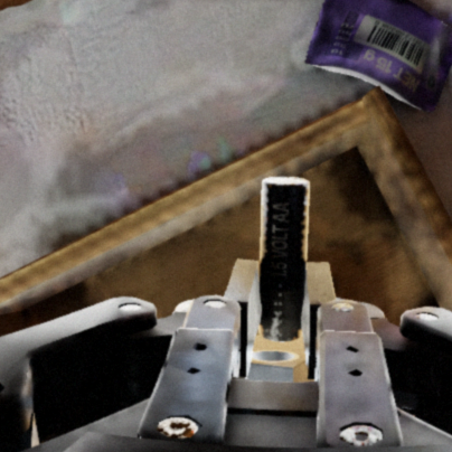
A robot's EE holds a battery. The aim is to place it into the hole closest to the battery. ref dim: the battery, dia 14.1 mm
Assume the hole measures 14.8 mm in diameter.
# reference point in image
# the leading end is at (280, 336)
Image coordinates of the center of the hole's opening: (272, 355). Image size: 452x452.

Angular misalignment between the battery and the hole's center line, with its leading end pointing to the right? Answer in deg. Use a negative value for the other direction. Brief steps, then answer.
Leading end at (280, 336)
50 mm back along its center line: (285, 181)
If it were straight, that would be at (283, 179)
The difference has a component of 1.9 px to the right
At about 3.28 px/mm, that's 1.9 / 3.28 = 0.6 mm
Its back end leans asin(0.6 / 50) = 1° that way, so its leading end points to the left
So: -1
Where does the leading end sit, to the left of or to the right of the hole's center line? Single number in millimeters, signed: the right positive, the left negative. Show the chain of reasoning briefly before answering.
Leading end at (280, 336), hole at (272, 355)
Gap along the axis ≈ 7.9 mm
Pushed straight in, it lands at (280, 360)
Its miss has a component of 8.3 px to the right
Scale that way ≈ 3.11 px/mm
Offset = 8.3 / 3.11 = 2.7 mm
So: 2.7
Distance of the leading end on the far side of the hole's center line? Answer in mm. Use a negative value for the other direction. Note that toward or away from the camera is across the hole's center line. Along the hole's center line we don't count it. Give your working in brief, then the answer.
Leading end at (280, 336), hole at (272, 355)
Gap along the axis ≈ 7.9 mm
Pushed straight in, it lands at (280, 360)
Its miss has a component of 4.2 px nearer to the camera
Scale that way ≈ 0.7 px/mm
Offset = 4.2 / 0.7 = 6.0 mm
So: -6.0
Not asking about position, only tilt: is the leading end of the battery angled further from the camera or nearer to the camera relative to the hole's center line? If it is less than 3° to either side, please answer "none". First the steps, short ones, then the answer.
If it were straight, the battery would be seen about 79° from end-on
It's seen about 64° from end-on
Its back end leans 79 - 64 = 15° nearer to the camera, so its leading end points further from the camera
So: Further
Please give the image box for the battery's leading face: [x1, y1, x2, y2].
[259, 327, 302, 345]
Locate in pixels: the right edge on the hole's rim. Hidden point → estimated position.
(294, 356)
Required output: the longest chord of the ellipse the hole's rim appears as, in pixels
45 px
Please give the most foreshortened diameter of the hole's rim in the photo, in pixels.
10 px
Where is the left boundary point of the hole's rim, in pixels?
(249, 355)
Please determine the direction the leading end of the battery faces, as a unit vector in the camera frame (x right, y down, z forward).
[-0.03, 0.99, 0.12]
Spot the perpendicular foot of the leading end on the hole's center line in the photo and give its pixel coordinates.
(272, 332)
